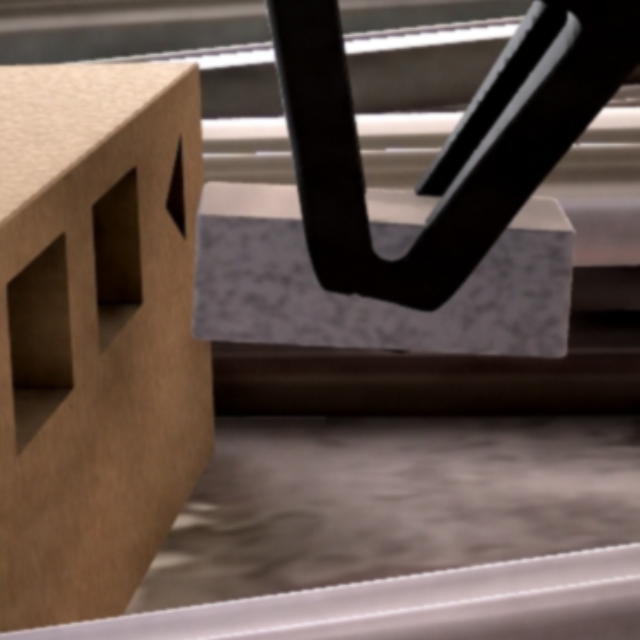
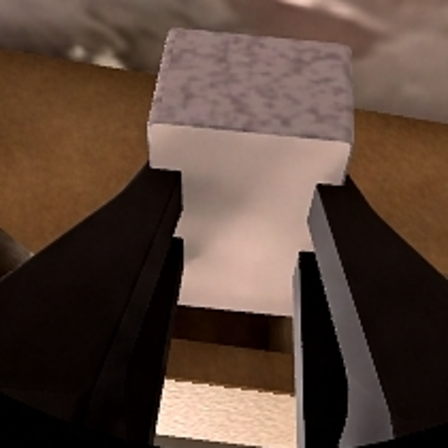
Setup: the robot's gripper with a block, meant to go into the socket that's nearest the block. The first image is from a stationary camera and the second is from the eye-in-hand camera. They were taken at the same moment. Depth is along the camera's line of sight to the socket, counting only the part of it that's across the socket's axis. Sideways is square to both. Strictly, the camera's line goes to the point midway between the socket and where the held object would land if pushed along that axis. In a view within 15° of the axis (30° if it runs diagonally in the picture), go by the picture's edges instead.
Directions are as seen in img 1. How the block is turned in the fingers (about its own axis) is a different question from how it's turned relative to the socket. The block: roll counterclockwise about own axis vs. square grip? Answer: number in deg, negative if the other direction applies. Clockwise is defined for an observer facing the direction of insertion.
-1.3

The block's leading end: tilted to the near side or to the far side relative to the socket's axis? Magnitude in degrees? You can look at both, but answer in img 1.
8.3° to the near side

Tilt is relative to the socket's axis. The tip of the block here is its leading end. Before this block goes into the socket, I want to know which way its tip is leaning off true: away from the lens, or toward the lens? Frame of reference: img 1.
Toward the lens

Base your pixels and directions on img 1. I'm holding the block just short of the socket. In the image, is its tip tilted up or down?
Up

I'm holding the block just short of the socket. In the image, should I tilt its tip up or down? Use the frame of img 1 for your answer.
Down

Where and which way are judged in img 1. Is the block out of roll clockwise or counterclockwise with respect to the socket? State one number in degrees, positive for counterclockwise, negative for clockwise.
-1.2
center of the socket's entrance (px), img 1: [118, 256]
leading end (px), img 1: [198, 258]
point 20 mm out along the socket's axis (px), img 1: [239, 256]
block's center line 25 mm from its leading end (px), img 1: [353, 265]
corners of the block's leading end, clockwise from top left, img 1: [204, 181], [200, 297], [191, 340], [196, 214]
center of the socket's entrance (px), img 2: [226, 291]
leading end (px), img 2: [236, 266]
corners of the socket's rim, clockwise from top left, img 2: [158, 231], [301, 252], [298, 355], [142, 334]
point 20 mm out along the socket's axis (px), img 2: [242, 254]
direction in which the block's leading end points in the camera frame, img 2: [-0.05, 0.68, 0.73]
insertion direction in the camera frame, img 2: [-0.17, 0.60, 0.78]
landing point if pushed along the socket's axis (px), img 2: [226, 290]
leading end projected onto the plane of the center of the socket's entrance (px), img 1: [118, 258]

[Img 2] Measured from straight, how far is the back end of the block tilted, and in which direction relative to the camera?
2.1°, away from the camera

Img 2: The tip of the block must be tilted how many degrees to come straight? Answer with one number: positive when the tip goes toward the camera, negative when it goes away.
-2.1°

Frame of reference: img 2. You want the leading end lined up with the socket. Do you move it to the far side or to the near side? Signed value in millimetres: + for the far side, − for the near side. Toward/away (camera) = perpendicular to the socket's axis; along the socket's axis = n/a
-0.2

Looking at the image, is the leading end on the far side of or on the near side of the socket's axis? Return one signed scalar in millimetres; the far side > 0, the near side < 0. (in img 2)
0.2
